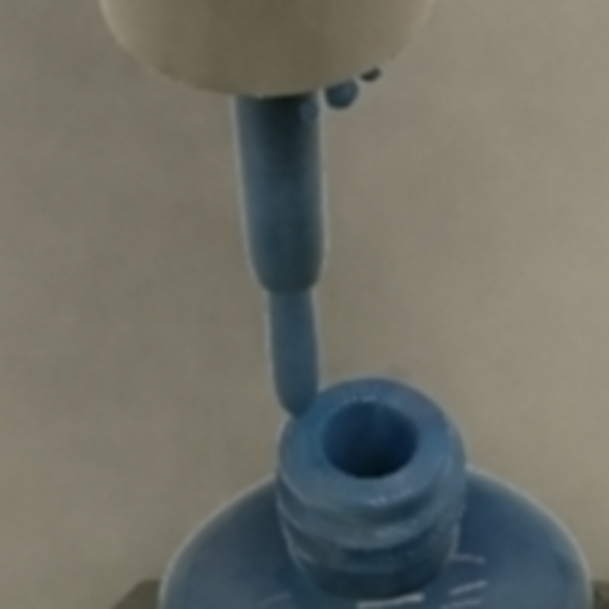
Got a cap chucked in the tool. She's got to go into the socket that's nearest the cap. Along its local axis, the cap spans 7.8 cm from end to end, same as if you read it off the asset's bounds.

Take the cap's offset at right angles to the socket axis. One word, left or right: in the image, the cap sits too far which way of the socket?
left

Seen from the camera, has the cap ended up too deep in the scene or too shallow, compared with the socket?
Too deep

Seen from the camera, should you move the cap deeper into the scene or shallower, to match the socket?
Shallower

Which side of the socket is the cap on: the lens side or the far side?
the far side
